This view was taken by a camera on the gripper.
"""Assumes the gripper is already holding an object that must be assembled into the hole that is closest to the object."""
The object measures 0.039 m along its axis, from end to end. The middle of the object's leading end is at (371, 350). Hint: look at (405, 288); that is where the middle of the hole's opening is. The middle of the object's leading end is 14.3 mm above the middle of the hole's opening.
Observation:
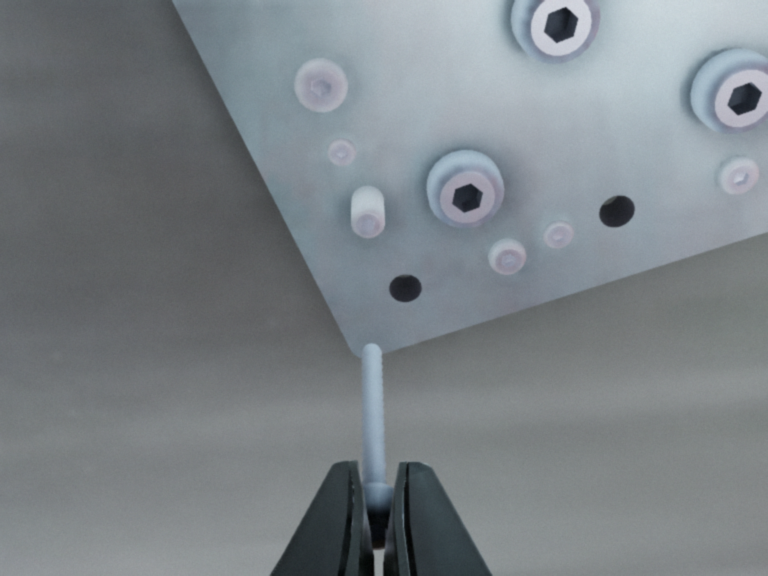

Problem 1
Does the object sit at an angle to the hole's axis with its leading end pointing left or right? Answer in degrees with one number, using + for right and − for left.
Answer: 0

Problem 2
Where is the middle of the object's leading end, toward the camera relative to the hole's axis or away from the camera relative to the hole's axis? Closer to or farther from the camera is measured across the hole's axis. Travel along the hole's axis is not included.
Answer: away

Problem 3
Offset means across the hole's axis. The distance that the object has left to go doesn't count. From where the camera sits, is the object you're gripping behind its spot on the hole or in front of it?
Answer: Behind

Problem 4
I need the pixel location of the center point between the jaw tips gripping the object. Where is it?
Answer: (375, 504)

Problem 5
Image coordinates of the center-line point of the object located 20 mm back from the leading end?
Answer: (373, 429)

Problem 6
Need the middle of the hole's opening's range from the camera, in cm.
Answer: 14.1 cm

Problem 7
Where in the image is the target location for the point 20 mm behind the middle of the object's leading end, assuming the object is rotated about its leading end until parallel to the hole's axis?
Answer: (372, 430)

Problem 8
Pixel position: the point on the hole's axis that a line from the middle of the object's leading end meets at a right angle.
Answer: (409, 332)

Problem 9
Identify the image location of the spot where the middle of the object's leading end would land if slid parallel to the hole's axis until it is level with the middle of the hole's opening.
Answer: (370, 305)
